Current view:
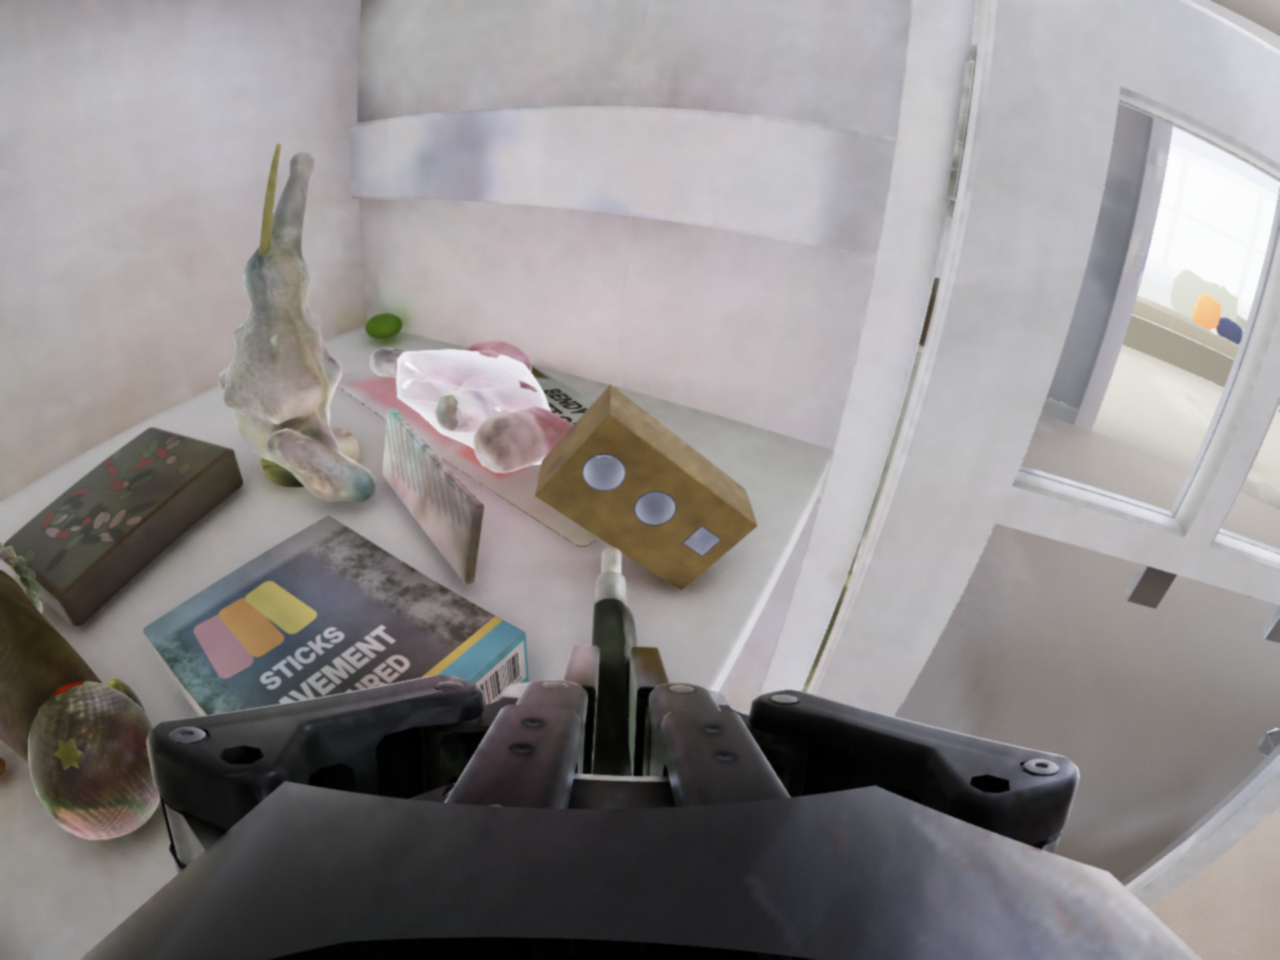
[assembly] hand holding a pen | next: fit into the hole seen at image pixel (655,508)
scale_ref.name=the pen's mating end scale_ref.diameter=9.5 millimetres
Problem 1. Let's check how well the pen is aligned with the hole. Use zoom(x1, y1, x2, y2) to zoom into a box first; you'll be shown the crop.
zoom(510, 470, 720, 680)
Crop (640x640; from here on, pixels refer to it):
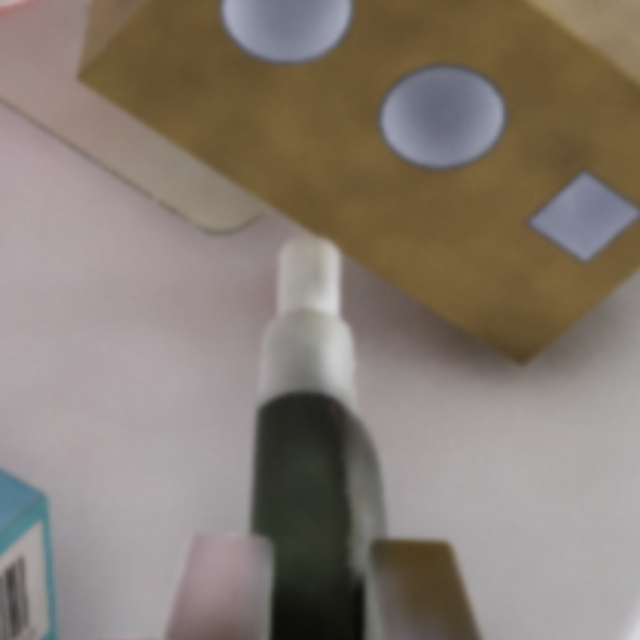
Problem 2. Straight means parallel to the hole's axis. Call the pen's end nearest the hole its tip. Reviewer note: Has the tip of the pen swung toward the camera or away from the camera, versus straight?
The tip has swung 7° toward the camera.
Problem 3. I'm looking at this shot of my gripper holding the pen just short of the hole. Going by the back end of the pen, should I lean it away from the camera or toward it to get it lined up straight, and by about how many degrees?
Toward the camera, 7°
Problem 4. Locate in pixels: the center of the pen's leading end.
(309, 253)
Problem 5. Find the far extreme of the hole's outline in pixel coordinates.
(444, 166)
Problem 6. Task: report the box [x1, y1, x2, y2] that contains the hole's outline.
[382, 67, 502, 166]
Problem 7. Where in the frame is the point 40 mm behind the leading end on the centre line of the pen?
(308, 580)
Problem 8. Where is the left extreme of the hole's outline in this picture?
(382, 121)
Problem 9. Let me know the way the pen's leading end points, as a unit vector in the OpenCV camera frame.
[-0.03, -0.64, 0.77]
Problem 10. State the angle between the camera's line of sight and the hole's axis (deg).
35°
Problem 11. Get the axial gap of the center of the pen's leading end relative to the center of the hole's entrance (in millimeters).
23 mm
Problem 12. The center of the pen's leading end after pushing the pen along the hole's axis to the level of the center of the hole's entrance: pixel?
(309, 122)
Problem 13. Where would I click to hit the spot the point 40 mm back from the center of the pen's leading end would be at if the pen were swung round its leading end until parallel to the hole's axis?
(311, 546)
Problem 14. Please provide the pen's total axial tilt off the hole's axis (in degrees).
7°
